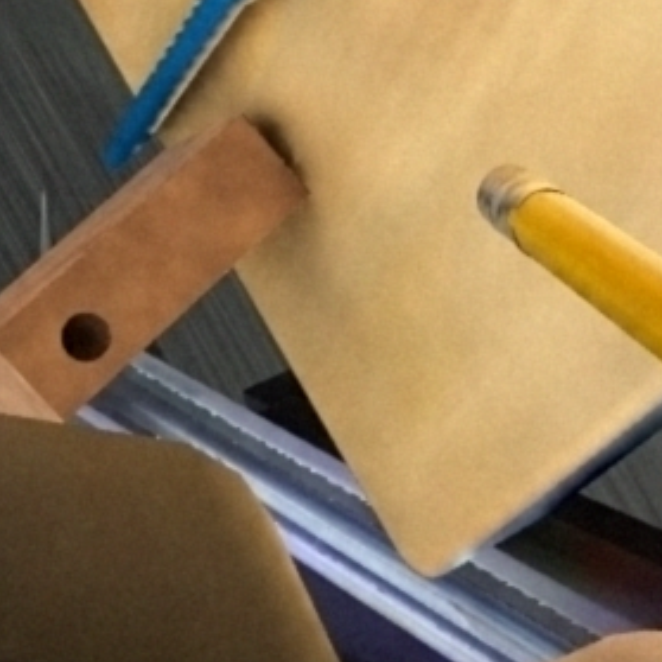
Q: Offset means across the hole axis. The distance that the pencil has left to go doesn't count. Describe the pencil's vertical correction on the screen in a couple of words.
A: Move it down
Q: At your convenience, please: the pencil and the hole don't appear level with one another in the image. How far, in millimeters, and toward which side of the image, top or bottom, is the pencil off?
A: Toward the top, 4.3 mm
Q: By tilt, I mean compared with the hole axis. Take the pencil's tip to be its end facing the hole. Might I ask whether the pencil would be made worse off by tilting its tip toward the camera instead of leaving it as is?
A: No
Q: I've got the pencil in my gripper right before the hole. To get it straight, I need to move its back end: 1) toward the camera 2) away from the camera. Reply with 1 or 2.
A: 2
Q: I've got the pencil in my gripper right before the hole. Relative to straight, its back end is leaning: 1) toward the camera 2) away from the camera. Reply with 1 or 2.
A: 1
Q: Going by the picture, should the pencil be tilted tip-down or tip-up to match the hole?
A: tip-down
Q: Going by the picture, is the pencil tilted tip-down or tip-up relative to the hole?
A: tip-up
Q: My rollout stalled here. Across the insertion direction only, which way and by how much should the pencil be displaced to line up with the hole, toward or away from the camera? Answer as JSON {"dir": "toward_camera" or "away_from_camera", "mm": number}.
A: {"dir": "away_from_camera", "mm": 1.2}
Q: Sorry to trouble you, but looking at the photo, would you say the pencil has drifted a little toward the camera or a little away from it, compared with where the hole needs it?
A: toward
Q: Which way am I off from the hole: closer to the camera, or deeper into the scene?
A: Closer to the camera.
